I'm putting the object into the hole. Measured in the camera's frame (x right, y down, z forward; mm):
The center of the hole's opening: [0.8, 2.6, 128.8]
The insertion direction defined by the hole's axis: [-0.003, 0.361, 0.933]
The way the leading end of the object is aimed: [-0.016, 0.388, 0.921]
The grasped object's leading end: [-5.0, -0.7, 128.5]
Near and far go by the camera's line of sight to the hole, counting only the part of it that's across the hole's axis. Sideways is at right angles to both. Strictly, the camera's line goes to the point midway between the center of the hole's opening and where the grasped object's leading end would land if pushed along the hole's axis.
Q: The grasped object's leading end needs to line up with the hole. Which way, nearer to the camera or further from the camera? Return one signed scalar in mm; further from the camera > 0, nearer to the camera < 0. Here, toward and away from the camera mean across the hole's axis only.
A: -3.2
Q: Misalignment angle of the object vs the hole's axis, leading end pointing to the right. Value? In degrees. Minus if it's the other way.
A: -0.8
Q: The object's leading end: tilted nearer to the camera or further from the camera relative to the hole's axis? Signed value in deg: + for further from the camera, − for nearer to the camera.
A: -1.7
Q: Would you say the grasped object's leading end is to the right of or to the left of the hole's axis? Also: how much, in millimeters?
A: left, 5.6 mm
